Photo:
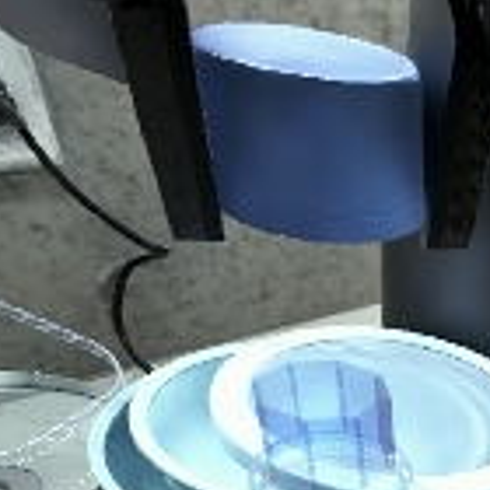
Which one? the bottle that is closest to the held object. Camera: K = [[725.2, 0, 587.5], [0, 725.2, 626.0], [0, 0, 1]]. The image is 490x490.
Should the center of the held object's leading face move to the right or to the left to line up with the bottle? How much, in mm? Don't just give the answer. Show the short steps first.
Leading end at [322, 204], bottle at [322, 390]
Gap along the axis ≈ 31.2 mm
Pushed straight on, it lands at [343, 397]
Its miss has a component of 20.4 px to the right
Scale that way ≈ 5.84 px/mm
Offset = 20.4 / 5.84 = 3.5 mm
So: Left, 3.5 mm
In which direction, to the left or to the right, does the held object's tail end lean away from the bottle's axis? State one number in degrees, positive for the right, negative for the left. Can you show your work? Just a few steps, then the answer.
Leading end at [322, 204]
10 mm back along its center line: [316, 126]
If it were straight, that would be at [314, 125]
The difference has a component of 1.8 px to the right
At about 7.58 px/mm, that's 1.8 / 7.58 = 0.2 mm
Its tail end leans asin(0.2 / 10) = 1° that way, so its leading end points to the left
So: 1
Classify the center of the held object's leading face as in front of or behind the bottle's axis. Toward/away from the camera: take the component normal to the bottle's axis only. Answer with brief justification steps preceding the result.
Leading end at [322, 204], bottle at [322, 390]
Gap along the axis ≈ 31.2 mm
Pushed straight on, it lands at [343, 397]
Its miss has a component of 7.6 px toward the viewer
Scale that way ≈ 2.71 px/mm
Offset = 7.6 / 2.71 = 2.8 mm
So: In front
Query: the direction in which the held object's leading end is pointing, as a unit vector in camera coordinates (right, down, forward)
[-0.17, 0.68, 0.71]
